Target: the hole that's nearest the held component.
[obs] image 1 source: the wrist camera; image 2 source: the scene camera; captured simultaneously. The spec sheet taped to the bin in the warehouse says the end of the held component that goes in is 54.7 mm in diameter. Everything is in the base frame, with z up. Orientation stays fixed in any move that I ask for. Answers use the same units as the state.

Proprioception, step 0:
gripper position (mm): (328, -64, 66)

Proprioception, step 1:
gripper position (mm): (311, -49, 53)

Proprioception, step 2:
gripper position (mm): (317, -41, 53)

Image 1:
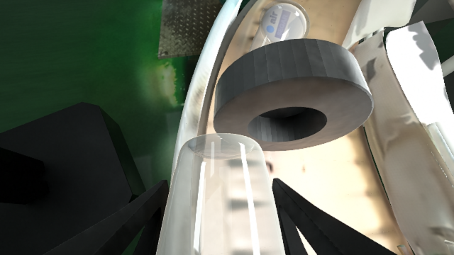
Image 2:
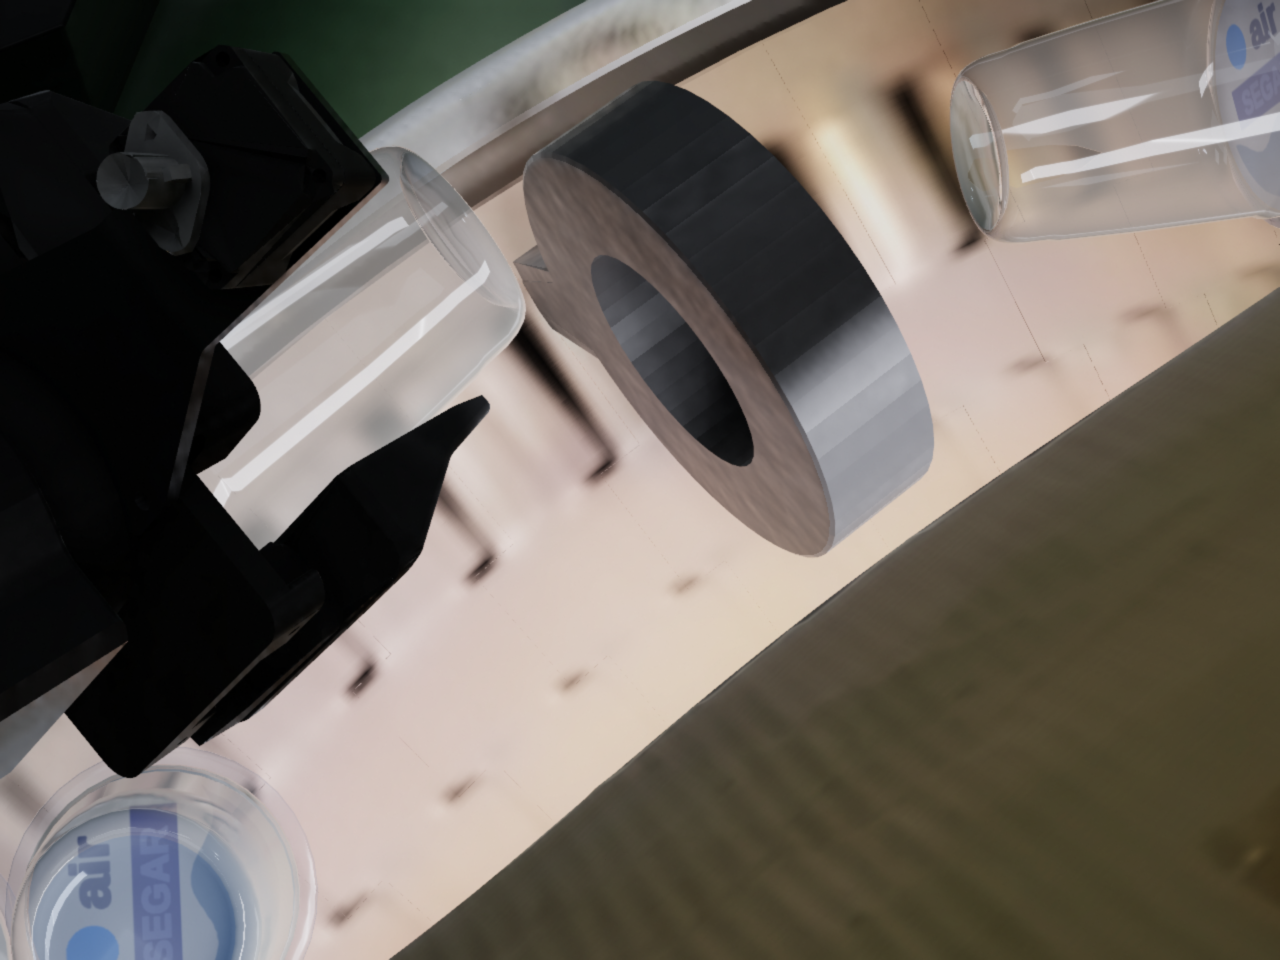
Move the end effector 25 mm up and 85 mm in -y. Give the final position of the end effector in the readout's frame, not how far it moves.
(317, -126, 78)

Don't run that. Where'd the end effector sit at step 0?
(328, -64, 66)

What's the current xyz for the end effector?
(317, -41, 53)
